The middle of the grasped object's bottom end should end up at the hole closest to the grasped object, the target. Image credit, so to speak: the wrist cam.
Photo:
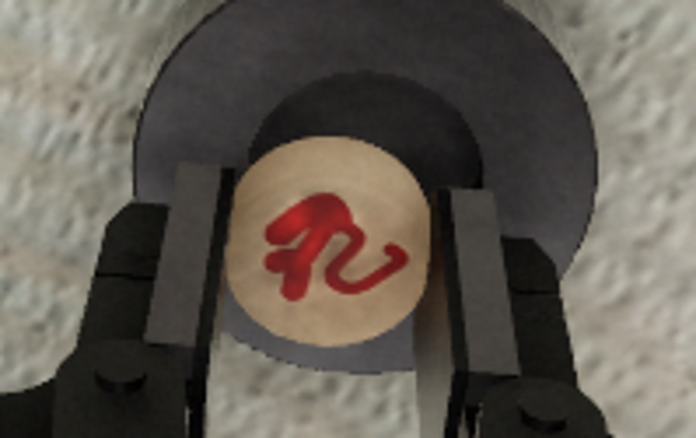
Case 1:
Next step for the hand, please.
Tilt the grasped object's rear end 6° towards the camera, pivoting on its leading end. Move the grasped object 4.3 mm right and 3.0 mm towards the camera. Then slide it straight in.
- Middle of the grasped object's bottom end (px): (328, 214)
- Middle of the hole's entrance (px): (364, 179)
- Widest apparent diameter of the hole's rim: 238 px
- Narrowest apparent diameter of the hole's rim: 210 px
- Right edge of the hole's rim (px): (483, 181)
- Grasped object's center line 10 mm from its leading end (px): (327, 265)
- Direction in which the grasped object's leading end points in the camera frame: [0.01, -0.47, 0.88]
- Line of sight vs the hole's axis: 28°
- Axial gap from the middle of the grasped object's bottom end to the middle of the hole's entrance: 3.4 mm
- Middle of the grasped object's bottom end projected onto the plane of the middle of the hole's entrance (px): (329, 201)
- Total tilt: 6°
